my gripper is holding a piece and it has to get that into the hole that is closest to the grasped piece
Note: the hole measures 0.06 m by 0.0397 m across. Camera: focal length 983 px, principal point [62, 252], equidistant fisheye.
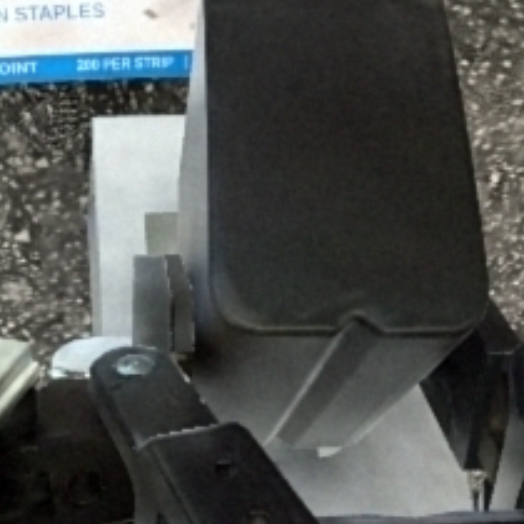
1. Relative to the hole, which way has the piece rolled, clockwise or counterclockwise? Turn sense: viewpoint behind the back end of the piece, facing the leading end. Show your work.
Across its leading end, its midline runs from [178, 307] to [363, 311]
Matched to the hole, that would run from [178, 313] to [362, 305]
So it's rolled about 4° clockwise
Answer: clockwise

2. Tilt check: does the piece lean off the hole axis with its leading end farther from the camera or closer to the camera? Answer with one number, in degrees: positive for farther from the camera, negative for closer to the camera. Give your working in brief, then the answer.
Leading end at [271, 309]
50 mm back along its center line: [318, 201]
If it were straight, that would be at [314, 163]
The difference has a component of 33.3 px closer to the camera
At about 4.97 px/mm, that's 33.3 / 4.97 = 6.7 mm
Its back end leans asin(6.7 / 50) = 8° that way, so its leading end points farther from the camera
Answer: 8

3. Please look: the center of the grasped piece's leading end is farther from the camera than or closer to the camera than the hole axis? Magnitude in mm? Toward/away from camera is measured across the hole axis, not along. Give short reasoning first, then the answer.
Leading end at [271, 309], hole at [245, 328]
Gap along the axis ≈ 7.5 mm
Pushed straight in, it lands at [266, 326]
Its miss has a component of 8.1 px farther from the camera
Scale that way ≈ 4.18 px/mm
Offset = 8.1 / 4.18 = 1.9 mm
Answer: 1.9 mm farther

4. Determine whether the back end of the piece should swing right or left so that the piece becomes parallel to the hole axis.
left

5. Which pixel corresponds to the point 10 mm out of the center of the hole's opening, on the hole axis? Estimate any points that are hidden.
[251, 305]

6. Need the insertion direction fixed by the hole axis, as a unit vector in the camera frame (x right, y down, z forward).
[0.04, 0.52, 0.85]

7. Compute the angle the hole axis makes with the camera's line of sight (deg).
28
